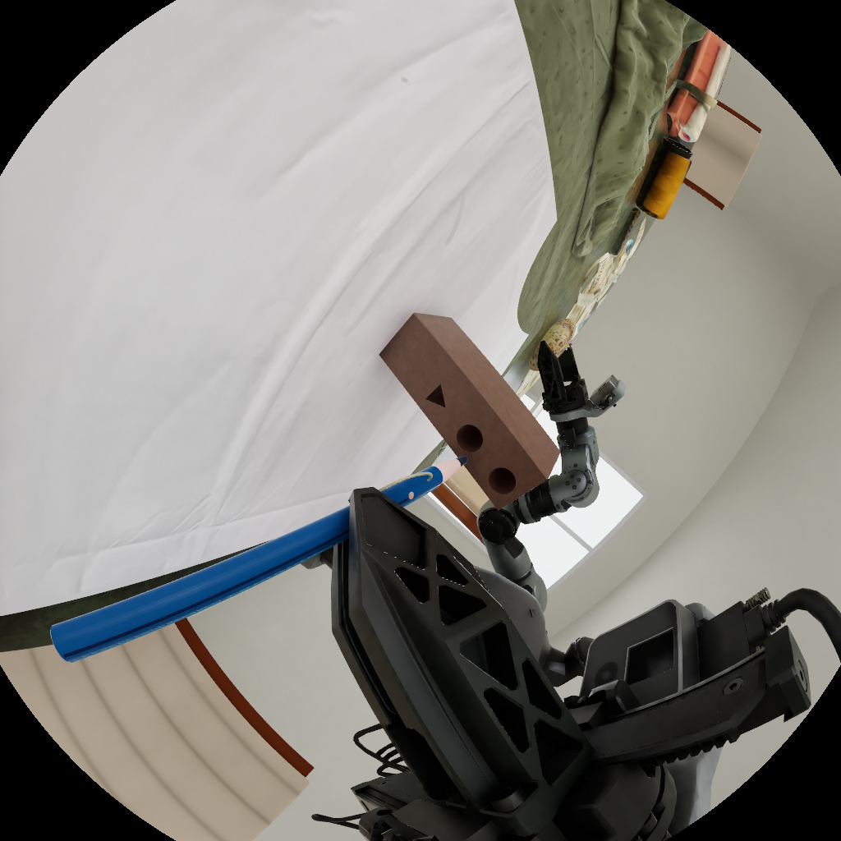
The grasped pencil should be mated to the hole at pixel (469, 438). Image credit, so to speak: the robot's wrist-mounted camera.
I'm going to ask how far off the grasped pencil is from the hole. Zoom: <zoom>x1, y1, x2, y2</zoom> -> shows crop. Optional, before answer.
<zoom>410, 400, 520, 510</zoom>
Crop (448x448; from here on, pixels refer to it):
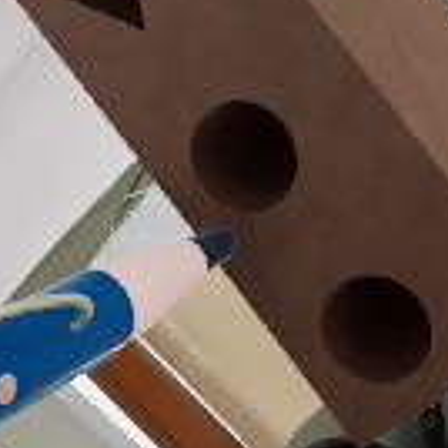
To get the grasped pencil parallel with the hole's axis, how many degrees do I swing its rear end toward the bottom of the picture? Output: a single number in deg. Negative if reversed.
+1
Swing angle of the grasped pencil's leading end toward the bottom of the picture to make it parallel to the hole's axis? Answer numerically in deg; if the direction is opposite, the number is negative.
-1
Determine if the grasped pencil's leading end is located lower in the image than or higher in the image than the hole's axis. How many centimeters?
lower, 0.76 cm
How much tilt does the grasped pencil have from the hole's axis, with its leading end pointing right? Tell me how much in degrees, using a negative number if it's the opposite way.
+6
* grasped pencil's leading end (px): x=231, y=237
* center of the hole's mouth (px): x=243, y=157
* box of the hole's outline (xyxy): [190, 100, 297, 212]
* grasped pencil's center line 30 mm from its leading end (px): x=34, y=344
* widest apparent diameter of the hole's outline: 116 px
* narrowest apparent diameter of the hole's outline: 103 px
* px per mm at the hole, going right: 10.1
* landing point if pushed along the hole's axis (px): x=235, y=234
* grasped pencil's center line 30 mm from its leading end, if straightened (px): x=70, y=358
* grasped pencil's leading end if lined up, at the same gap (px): x=238, y=160
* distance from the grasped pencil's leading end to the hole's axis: 0.76 cm
